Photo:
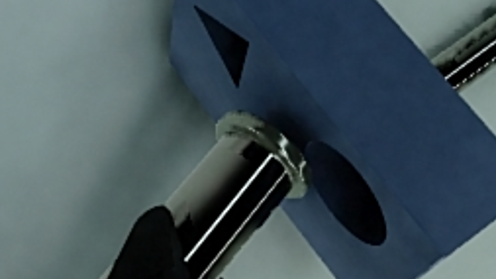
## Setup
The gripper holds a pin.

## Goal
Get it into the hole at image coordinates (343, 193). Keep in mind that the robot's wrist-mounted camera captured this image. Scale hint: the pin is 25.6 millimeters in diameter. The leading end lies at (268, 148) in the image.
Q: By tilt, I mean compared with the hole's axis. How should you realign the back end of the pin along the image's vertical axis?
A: Tilt it up
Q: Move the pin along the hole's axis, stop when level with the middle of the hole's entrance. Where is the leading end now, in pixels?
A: (287, 136)
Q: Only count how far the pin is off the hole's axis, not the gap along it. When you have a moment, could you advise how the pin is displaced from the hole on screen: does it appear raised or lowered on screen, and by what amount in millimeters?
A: Raised, 17.7 mm
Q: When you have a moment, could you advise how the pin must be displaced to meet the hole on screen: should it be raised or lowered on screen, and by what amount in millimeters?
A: Lowered, 17.7 mm
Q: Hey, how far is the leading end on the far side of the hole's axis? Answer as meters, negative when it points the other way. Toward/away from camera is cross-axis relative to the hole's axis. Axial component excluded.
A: 0.0084
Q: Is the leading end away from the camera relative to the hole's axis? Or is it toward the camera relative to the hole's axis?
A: Away
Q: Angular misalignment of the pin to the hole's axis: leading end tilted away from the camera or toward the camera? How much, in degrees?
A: Away, 4°
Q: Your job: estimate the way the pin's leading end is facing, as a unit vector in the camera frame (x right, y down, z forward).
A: [0.62, -0.70, 0.36]
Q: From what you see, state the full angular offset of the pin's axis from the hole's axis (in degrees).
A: 16°
